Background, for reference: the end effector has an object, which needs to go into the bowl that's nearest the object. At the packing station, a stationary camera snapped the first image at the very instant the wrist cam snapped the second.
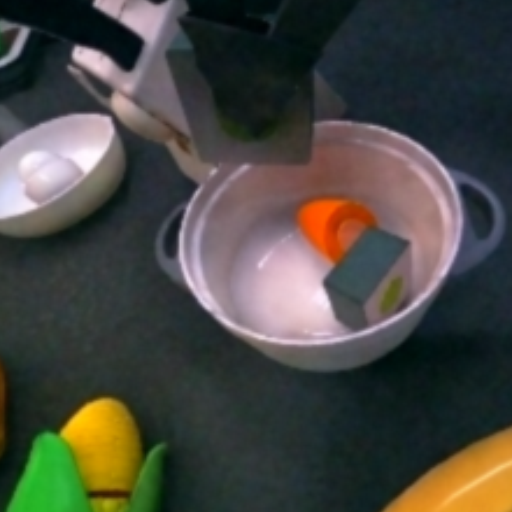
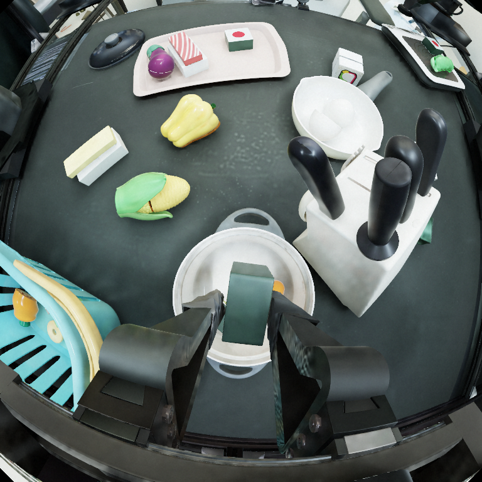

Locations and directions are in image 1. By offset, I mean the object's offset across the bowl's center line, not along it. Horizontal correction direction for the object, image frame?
right

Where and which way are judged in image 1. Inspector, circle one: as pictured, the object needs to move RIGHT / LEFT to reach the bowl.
Right

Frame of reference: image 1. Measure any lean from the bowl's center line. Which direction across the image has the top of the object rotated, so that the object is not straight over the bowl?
Right

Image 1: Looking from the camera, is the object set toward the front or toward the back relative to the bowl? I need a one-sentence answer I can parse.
It is set toward the back.

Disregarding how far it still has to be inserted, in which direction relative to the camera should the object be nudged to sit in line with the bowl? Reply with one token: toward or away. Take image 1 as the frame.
toward
